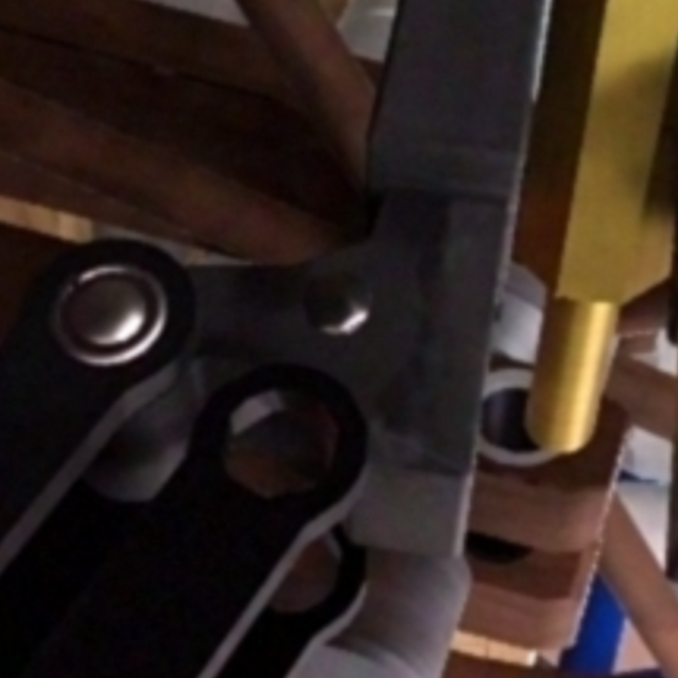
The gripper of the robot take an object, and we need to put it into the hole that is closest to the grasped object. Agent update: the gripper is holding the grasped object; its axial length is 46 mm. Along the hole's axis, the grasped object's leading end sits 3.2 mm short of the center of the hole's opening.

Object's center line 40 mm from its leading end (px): (638, 9)
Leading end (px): (557, 430)
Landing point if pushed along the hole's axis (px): (553, 457)
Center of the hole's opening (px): (518, 417)

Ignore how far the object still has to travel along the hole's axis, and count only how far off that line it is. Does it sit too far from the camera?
No.

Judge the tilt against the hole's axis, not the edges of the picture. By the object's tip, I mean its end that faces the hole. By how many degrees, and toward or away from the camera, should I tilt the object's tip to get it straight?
2 degrees, toward the camera.

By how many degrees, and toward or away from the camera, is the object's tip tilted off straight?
2 degrees, away from the camera.
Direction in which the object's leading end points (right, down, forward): [-0.16, 0.73, 0.67]
